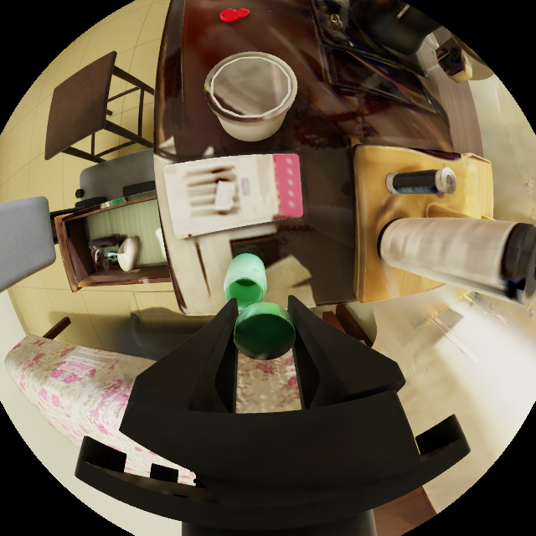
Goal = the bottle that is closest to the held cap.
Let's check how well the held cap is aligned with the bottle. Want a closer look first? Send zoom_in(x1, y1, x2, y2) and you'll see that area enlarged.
zoom_in(190, 240, 320, 370)
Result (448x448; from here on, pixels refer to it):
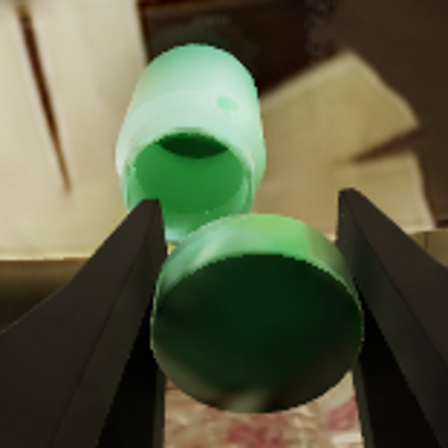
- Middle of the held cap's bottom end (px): [254, 296]
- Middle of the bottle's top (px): [187, 190]
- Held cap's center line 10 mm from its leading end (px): [257, 338]
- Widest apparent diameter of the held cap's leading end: 196 px
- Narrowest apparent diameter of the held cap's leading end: 156 px
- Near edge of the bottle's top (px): [186, 125]
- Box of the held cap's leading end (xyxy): [156, 212, 352, 368]
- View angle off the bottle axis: 27 degrees
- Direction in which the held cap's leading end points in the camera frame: [-0.06, -0.34, 0.94]
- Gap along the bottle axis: 28 mm
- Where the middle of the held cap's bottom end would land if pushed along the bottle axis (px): [248, 208]
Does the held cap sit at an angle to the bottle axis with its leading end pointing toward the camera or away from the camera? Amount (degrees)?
Toward, 1 degree
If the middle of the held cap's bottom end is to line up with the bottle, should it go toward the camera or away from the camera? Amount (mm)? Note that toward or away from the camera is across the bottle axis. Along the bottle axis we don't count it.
Toward, 4 mm
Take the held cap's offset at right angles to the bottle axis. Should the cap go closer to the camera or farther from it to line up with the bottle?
Closer
